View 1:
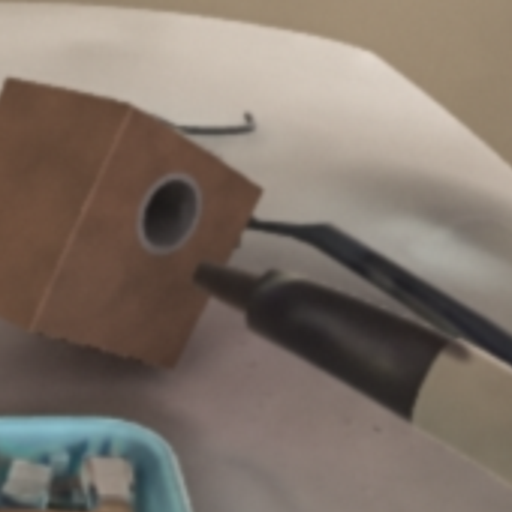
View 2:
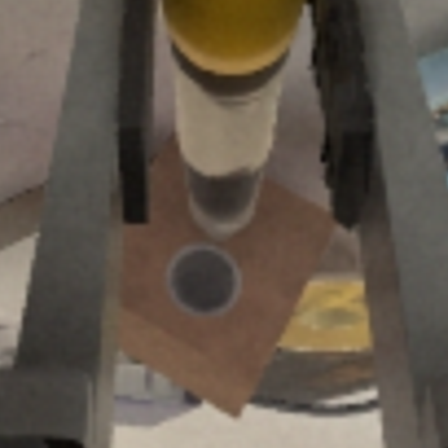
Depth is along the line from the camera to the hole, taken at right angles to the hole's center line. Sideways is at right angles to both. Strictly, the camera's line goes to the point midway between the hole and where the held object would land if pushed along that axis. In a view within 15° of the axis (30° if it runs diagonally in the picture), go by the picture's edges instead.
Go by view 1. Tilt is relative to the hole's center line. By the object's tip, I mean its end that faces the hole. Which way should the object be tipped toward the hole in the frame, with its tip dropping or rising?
rising
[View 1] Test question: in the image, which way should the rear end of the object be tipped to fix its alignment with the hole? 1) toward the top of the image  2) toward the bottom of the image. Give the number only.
2
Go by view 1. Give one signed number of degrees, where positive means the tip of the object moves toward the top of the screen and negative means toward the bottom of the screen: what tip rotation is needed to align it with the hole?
3
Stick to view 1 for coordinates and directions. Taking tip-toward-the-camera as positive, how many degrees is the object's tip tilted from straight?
6 degrees
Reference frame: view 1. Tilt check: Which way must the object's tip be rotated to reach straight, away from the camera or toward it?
The tip must be rotated 6° away from the camera.
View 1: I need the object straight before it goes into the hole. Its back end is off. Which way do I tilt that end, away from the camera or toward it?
Toward the camera.
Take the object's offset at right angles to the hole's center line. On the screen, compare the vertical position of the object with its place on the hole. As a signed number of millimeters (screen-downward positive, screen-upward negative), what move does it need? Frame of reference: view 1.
-8 mm
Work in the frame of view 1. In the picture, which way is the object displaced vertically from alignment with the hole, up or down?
Down
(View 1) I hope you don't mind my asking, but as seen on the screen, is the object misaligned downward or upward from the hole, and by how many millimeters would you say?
Downward, 8 mm
